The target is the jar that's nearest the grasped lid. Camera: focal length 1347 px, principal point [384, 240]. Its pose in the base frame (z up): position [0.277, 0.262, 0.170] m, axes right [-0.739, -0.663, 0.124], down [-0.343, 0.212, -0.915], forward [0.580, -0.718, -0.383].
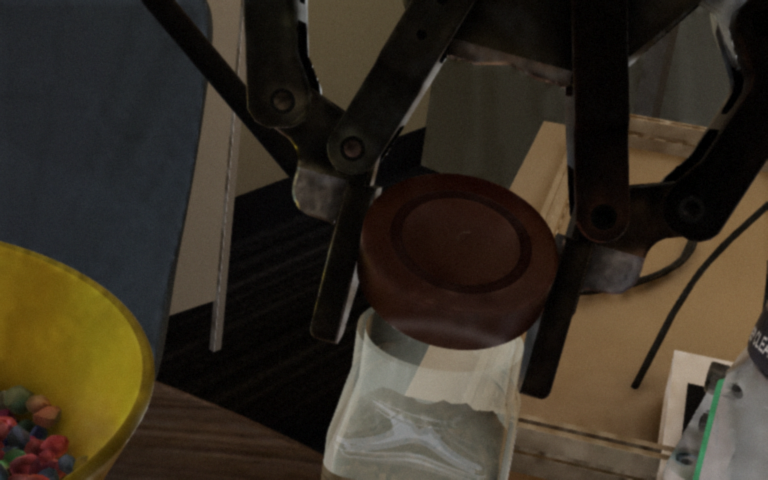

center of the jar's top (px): [440, 334]
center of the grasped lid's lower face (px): [451, 276]
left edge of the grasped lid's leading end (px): [357, 256]
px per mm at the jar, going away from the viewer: 1.9
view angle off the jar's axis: 64°
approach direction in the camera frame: [-0.12, 0.92, 0.38]
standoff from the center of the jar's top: 11.3 mm
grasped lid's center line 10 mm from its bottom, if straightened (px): [458, 236]
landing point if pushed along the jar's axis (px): [444, 320]
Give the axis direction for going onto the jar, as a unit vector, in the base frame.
[0.00, 0.00, -1.00]
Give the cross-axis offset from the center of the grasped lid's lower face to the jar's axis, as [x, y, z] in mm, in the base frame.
[-4.3, 6.7, 0.0]
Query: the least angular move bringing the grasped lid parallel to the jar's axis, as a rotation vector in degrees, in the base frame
[16, 17, 0]
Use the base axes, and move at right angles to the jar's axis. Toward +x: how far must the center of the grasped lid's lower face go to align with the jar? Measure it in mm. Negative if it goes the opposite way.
-4.3
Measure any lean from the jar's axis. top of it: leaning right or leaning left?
right
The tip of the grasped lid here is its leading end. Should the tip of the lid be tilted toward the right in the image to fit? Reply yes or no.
yes
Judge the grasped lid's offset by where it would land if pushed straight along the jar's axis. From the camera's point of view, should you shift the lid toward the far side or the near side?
The near side
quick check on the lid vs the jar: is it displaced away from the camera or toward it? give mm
away from the camera, 7.9 mm
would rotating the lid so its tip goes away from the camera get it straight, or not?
no
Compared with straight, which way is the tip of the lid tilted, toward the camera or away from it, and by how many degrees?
Away from the camera, 23°
